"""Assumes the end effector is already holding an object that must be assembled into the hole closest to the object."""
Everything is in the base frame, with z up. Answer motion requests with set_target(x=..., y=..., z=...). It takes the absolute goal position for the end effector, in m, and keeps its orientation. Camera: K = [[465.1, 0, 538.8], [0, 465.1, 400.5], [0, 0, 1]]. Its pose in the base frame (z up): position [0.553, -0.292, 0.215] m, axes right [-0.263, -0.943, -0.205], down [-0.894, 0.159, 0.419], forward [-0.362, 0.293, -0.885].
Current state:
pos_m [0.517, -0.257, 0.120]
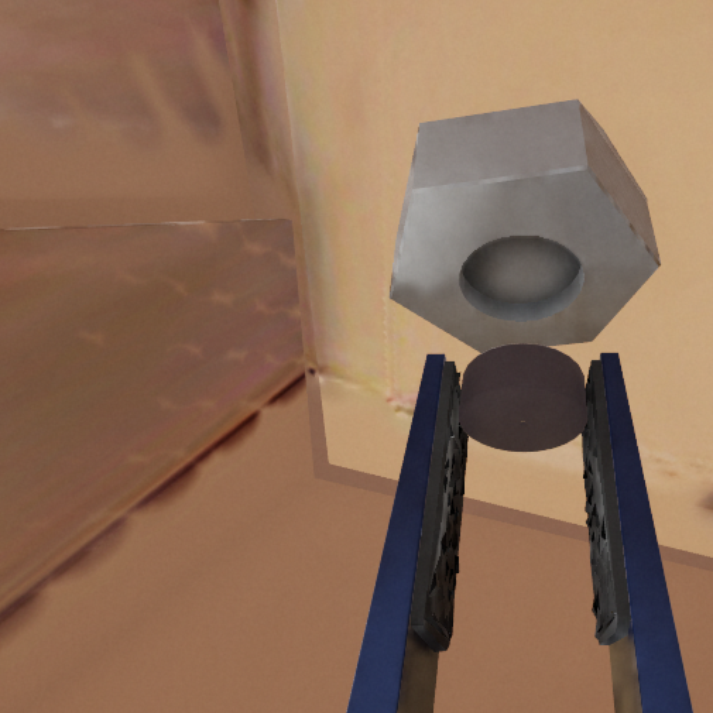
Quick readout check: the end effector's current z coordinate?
0.120
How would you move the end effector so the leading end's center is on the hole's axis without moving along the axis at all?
set_target(x=0.517, y=-0.257, z=0.120)
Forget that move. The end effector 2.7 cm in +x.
set_target(x=0.544, y=-0.257, z=0.120)
